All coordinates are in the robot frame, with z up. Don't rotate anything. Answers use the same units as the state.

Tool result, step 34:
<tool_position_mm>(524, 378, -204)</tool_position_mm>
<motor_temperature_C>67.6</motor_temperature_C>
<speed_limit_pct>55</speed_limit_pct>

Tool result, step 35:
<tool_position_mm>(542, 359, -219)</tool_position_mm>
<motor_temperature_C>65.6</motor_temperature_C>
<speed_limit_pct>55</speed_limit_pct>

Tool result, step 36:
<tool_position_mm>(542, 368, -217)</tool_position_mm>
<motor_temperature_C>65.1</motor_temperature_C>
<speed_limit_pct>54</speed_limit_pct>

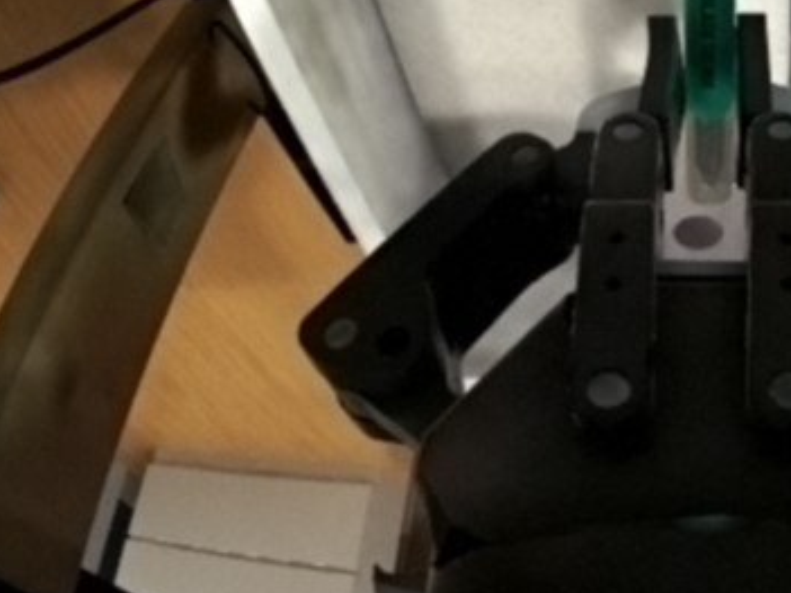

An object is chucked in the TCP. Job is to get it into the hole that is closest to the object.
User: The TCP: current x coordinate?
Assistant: 542
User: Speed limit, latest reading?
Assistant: 54%
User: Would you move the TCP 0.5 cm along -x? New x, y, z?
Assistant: (537, 368, -217)
